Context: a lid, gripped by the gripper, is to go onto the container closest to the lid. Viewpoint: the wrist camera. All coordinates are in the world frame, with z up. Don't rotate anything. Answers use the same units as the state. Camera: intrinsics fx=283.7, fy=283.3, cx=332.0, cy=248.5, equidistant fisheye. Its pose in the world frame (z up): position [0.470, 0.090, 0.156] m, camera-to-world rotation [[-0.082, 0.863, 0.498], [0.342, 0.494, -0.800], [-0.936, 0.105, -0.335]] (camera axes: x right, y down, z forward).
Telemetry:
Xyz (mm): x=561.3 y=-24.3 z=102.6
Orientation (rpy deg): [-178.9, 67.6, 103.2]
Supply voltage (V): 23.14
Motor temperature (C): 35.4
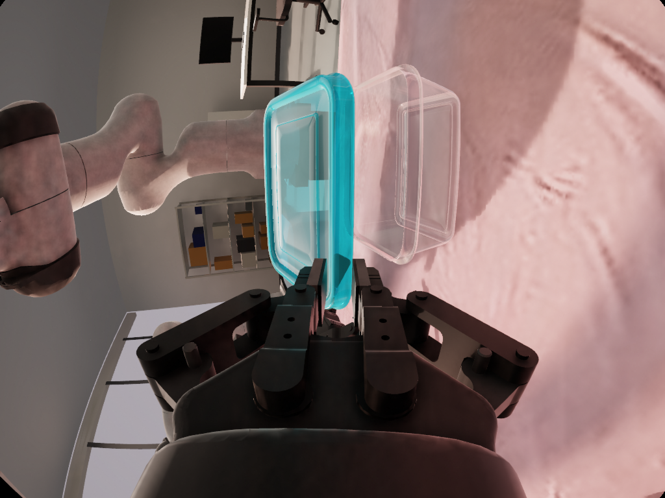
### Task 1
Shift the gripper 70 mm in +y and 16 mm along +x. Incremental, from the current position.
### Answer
x=16.0 y=70.0 z=0.0
